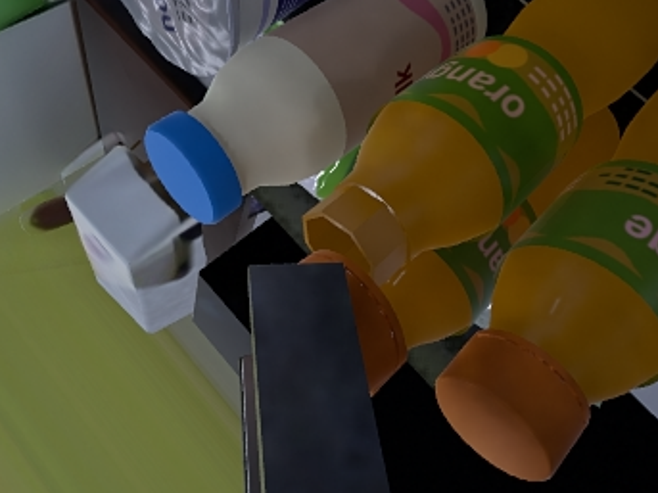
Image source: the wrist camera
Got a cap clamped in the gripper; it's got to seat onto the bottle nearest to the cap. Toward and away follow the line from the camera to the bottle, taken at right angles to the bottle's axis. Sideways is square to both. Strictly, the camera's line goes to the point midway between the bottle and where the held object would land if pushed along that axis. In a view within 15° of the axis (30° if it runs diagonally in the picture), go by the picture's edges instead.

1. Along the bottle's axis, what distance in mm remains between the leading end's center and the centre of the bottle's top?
11 mm

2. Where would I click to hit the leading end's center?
[353, 309]

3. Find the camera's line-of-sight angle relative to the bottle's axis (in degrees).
64

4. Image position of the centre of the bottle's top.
[337, 253]

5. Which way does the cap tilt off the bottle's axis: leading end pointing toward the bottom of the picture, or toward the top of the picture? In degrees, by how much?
5° down

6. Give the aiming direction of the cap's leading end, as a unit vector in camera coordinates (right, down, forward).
[0.74, -0.43, 0.51]

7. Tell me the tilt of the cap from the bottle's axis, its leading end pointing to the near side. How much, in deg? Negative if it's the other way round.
-4

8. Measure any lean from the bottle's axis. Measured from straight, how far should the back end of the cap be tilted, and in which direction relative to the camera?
4°, away from the camera

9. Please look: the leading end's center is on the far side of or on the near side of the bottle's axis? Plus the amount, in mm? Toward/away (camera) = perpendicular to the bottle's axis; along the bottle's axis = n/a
9 mm to the near side

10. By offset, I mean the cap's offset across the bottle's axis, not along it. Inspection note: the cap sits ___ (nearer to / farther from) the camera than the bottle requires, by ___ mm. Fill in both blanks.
Nearer to, 9 mm

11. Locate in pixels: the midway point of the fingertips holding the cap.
[284, 321]

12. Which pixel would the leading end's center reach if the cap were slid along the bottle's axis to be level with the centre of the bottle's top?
[383, 281]
